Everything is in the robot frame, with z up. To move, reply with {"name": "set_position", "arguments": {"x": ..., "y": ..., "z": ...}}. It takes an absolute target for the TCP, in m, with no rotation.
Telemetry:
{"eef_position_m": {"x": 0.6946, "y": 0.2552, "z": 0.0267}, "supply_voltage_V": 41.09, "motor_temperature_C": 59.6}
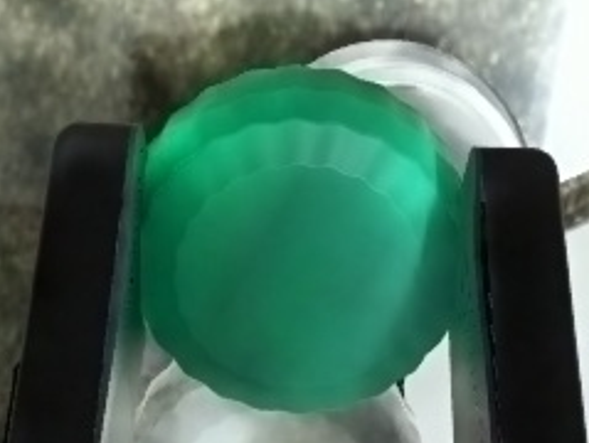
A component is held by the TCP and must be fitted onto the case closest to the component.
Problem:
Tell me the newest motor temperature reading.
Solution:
59.6 C
